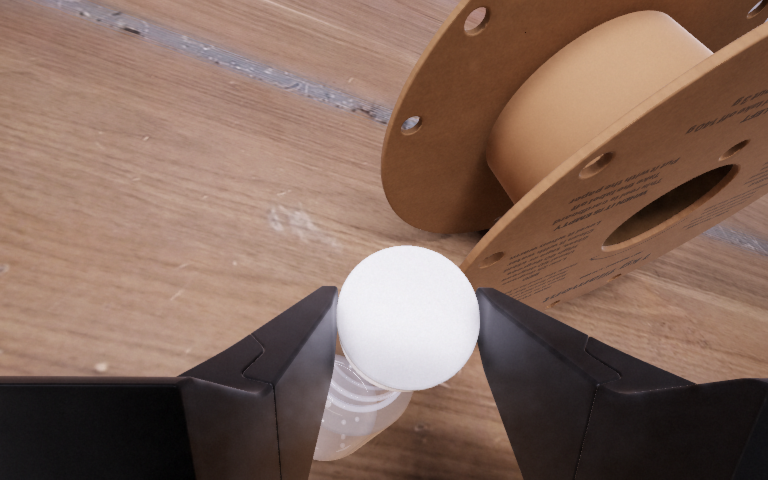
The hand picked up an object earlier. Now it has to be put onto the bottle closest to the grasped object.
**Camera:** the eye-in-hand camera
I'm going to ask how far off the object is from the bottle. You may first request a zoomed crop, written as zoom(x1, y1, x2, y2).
zoom(250, 180, 510, 440)
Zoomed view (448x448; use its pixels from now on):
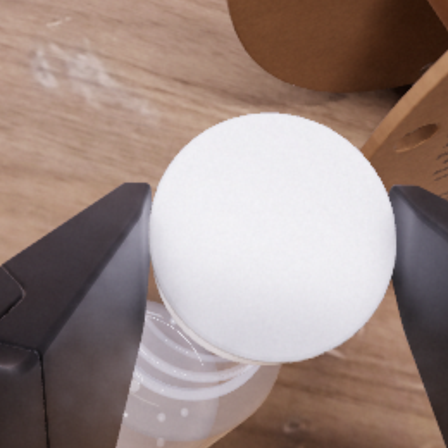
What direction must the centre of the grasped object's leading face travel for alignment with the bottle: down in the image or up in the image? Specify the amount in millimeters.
Down, 1.3 mm
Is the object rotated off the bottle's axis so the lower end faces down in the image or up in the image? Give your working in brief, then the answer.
Lower end at (261, 249)
10 mm back along its center line: (268, 239)
If it were straight, that would be at (282, 222)
The difference has a component of 16.2 px down in the image
At about 5.85 px/mm, that's 16.2 / 5.85 = 2.8 mm
Its top leans asin(2.8 / 10) = 16° that way, so its lower end points up in the image
So: Up
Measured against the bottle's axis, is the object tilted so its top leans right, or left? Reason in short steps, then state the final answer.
Lower end at (261, 249)
10 mm back along its center line: (268, 239)
If it were straight, that would be at (282, 222)
The difference has a component of 13.6 px left
At about 6.11 px/mm, that's 13.6 / 6.11 = 2.2 mm
Its top leans asin(2.2 / 10) = 13° that way, so its lower end points right
So: Left
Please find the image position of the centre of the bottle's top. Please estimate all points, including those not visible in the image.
(215, 272)
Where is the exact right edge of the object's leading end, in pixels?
(369, 259)
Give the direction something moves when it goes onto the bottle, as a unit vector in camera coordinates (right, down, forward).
[-0.29, 0.56, 0.77]
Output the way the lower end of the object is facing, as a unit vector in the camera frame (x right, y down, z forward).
[-0.06, 0.34, 0.94]
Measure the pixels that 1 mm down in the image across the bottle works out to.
5.4
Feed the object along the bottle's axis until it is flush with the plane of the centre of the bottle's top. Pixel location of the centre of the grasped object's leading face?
(245, 268)
